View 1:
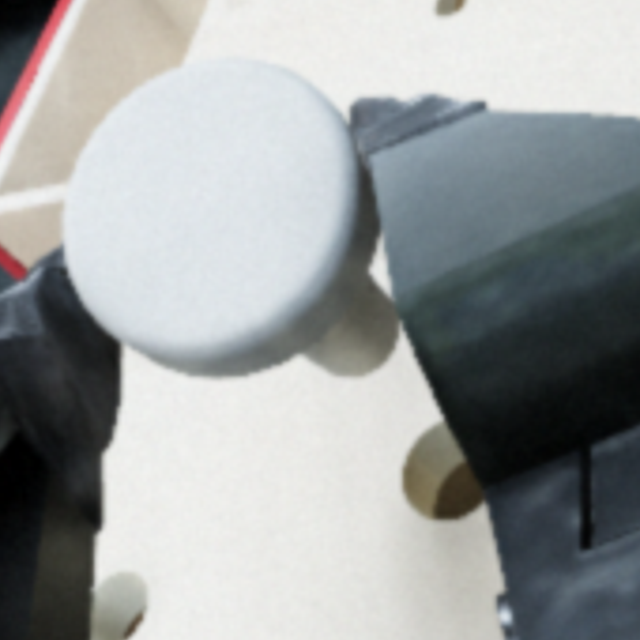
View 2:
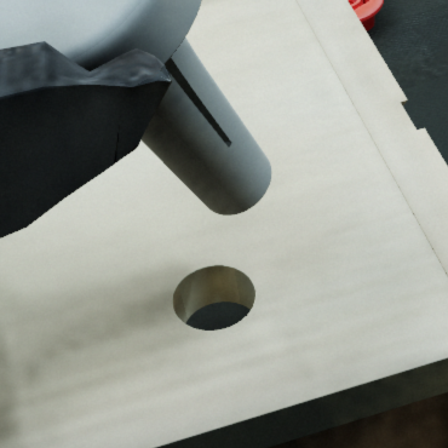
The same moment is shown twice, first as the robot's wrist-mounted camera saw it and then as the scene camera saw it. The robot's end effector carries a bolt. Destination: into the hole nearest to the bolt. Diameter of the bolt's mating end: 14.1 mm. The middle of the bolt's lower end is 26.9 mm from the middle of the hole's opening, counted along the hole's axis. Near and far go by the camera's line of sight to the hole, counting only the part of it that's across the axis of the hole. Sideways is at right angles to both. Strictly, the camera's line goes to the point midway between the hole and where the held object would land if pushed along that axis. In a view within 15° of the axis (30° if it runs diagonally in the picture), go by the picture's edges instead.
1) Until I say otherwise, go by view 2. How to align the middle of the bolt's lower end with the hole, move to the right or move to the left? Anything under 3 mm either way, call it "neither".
left

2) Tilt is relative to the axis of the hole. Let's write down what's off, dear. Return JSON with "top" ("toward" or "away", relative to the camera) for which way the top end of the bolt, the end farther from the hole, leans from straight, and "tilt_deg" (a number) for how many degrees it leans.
{"top": "toward", "tilt_deg": 9}

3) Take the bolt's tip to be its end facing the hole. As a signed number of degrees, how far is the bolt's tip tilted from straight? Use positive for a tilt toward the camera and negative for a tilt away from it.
-9°

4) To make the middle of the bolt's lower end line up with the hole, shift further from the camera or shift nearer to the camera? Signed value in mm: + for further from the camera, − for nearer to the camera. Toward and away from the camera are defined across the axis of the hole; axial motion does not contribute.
-2.6

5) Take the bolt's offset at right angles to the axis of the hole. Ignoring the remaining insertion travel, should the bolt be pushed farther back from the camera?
No.

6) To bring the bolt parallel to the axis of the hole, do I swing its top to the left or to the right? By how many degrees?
right, 20°

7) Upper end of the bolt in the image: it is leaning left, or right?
left
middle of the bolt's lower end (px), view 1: (353, 330)
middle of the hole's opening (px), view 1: (452, 467)
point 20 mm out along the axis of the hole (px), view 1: (393, 399)
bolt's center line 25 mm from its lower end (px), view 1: (296, 279)
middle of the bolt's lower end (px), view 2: (237, 182)
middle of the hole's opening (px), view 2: (213, 297)
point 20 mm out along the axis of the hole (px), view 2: (199, 227)
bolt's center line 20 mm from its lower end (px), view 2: (184, 118)
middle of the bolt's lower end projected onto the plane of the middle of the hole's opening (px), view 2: (252, 279)
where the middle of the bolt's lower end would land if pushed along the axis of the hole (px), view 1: (433, 423)
